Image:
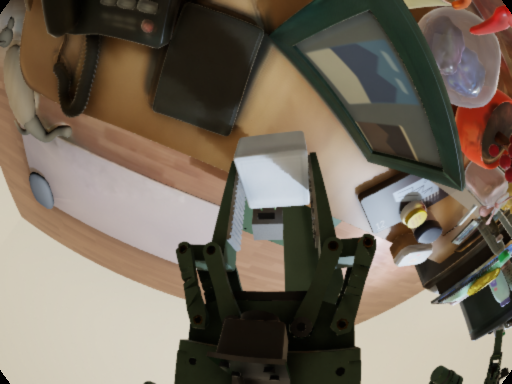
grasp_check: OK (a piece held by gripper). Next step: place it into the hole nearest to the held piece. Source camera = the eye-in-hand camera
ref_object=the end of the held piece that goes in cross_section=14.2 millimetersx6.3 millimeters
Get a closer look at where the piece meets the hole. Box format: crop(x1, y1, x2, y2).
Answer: crop(210, 150, 310, 250)
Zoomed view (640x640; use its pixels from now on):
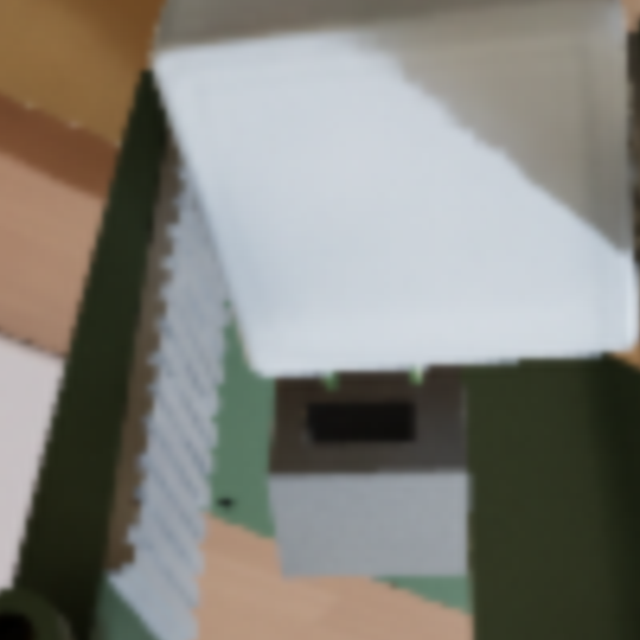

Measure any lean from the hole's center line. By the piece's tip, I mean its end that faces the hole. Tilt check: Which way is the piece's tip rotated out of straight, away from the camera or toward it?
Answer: The tip is rotated 4° away from the camera.

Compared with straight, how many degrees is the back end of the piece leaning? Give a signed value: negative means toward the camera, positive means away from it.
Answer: -4°

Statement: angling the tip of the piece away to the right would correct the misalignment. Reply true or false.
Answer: false

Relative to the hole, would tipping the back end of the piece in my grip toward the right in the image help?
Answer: Yes

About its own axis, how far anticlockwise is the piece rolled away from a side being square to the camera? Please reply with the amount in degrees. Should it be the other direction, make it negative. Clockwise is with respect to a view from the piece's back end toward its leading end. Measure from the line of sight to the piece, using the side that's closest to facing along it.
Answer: -13
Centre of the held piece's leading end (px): (374, 371)
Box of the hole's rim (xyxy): [303, 399, 414, 444]
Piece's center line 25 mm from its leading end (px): (346, 250)
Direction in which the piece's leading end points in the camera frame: [0.20, 0.71, 0.67]
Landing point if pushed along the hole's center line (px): (378, 429)
